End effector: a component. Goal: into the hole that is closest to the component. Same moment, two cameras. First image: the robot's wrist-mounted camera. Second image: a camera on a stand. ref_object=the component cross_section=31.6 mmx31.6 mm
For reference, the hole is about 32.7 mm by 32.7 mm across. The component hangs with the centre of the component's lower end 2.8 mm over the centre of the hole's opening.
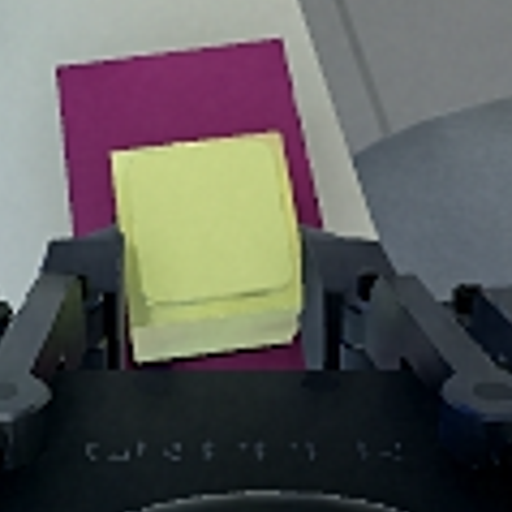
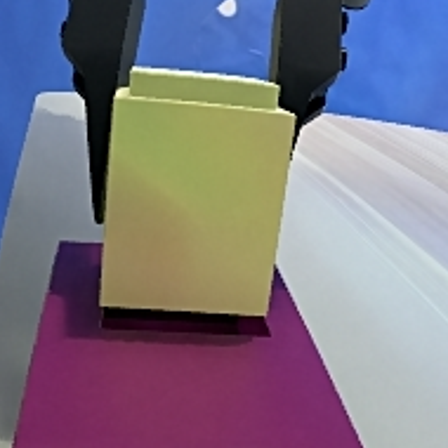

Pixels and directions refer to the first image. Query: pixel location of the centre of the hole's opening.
(198, 278)
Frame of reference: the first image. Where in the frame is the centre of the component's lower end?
(202, 273)
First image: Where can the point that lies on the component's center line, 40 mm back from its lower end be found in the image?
(208, 223)
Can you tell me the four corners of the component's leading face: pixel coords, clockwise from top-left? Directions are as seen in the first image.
(117, 208), (265, 189), (291, 342), (135, 362)
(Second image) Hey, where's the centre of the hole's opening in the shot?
(181, 295)
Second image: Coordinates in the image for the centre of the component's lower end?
(178, 282)
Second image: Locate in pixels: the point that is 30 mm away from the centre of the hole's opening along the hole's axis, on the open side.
(196, 155)
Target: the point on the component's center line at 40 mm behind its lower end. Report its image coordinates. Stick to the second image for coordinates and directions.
(199, 89)
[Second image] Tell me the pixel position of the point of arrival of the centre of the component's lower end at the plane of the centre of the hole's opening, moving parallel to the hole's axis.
(177, 294)
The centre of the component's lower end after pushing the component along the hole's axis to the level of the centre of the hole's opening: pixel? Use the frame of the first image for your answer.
(202, 277)
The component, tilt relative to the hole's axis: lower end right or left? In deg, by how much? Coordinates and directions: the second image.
0°
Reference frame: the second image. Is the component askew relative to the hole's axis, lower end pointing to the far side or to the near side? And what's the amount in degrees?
Near side, 5°
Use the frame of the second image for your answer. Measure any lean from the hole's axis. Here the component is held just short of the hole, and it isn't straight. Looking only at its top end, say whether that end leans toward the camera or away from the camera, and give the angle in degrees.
Away from the camera, 5°
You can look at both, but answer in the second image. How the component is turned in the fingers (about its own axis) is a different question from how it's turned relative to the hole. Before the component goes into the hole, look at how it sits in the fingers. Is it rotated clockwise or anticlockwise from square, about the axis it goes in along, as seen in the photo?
It's rotated anticlockwise from square.
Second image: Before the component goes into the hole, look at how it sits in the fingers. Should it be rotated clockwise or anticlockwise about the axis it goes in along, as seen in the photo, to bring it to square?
It should be rotated clockwise.
